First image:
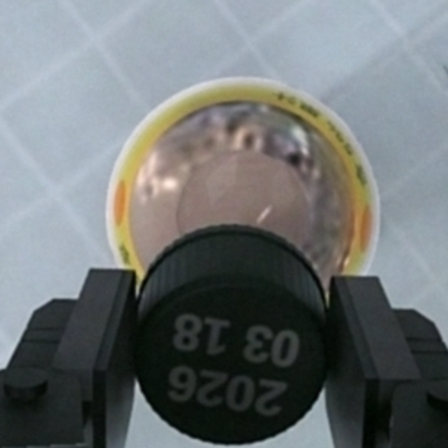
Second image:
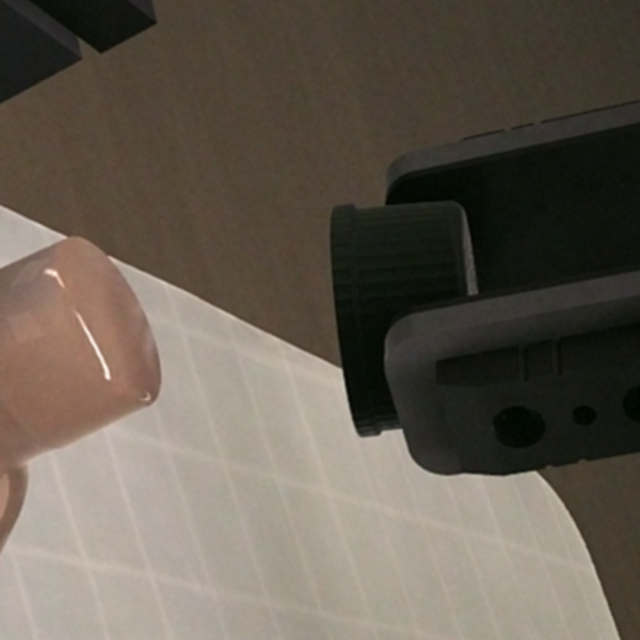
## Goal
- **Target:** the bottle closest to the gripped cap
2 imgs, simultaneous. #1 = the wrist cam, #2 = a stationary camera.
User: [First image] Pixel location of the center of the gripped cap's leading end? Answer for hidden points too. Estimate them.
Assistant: (231,310)

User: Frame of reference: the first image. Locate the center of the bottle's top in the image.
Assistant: (242,216)

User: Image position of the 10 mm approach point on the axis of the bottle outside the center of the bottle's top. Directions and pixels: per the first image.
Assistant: (243,216)

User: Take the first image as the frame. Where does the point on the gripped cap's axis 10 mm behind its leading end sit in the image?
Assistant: (231,342)

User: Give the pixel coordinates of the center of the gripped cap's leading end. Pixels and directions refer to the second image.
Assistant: (346,321)

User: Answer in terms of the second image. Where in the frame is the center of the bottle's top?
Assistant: (109,321)

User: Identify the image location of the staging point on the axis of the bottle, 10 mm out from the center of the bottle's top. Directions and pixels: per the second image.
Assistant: (171,289)

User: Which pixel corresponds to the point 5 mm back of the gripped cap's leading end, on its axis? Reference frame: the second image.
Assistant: (385,317)

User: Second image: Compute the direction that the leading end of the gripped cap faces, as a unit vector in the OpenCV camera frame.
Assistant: [-0.98, 0.11, 0.18]

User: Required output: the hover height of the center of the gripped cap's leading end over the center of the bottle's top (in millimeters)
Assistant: 27.8 mm

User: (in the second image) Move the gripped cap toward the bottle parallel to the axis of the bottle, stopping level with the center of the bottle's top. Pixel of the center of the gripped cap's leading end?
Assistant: (170,406)

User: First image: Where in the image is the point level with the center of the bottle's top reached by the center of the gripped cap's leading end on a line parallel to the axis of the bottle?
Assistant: (231,296)

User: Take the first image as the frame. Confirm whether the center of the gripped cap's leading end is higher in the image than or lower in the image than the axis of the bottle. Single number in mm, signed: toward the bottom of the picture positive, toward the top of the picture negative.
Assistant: 14.9

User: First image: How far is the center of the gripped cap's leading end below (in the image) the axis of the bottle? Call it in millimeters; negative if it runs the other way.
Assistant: 14.9

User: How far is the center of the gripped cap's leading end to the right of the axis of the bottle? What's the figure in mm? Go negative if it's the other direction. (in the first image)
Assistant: -2.1

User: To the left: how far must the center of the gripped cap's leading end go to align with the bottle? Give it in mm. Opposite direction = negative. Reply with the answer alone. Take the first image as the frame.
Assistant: -2.1

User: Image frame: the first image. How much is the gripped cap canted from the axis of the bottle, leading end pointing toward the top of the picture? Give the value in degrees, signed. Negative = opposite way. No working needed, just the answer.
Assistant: 23

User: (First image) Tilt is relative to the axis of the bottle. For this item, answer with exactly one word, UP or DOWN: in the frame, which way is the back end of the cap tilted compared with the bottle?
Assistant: DOWN

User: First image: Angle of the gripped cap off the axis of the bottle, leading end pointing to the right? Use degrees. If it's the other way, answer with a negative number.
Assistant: 0

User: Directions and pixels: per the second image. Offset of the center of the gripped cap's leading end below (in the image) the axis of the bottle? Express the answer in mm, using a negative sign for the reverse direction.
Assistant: 13.8
